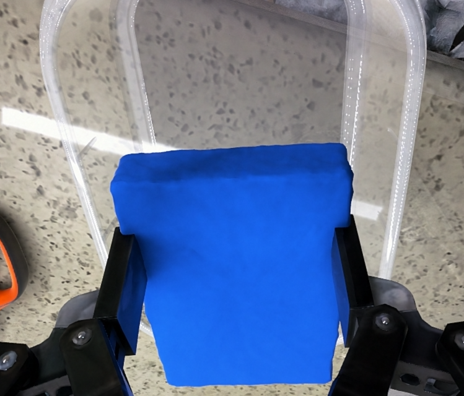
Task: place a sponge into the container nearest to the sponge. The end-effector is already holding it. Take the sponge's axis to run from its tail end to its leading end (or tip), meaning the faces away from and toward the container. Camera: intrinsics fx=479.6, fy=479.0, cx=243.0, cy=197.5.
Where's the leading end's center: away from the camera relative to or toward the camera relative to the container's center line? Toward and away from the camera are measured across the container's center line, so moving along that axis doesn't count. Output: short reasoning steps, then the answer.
Leading end at (242, 268), container at (239, 205)
Gap along the axis ≈ 14.8 mm
Pushed straight in, it lands at (244, 243)
Its miss has a component of 37.0 px away from the camera
Scale that way ≈ 1.9 px/mm
Offset = 37.0 / 1.9 = 19.5 mm
=> Away

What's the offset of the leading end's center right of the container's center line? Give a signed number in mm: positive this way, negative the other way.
3.5

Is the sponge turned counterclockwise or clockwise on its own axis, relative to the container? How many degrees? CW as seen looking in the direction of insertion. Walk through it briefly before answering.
Across its leading end, its midline runs from (150, 270) to (337, 266)
Matched to the container, that would run from (150, 270) to (337, 266)
So it's rolled about 0°
=> 0°

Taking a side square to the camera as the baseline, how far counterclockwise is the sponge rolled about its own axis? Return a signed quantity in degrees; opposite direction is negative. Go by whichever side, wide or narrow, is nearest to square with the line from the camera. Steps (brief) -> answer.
Across its leading end, its midline runs from (150, 270) to (337, 266)
Square to the camera, that would run from (149, 264) to (336, 272)
So it's rolled about 5° counterclockwise
=> 5

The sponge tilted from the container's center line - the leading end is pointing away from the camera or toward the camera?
Toward

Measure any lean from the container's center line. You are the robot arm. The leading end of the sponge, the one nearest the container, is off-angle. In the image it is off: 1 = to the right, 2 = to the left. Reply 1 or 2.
2

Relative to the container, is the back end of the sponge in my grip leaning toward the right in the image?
Yes
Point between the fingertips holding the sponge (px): (236, 226)
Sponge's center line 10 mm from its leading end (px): (241, 287)
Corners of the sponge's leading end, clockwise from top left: (118, 148), (347, 139), (329, 353), (172, 354)
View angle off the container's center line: 37°
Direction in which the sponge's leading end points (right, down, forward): [0.03, -0.61, 0.79]
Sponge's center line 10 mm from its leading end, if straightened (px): (241, 287)
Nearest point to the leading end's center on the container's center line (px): (236, 230)
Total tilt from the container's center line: 2°
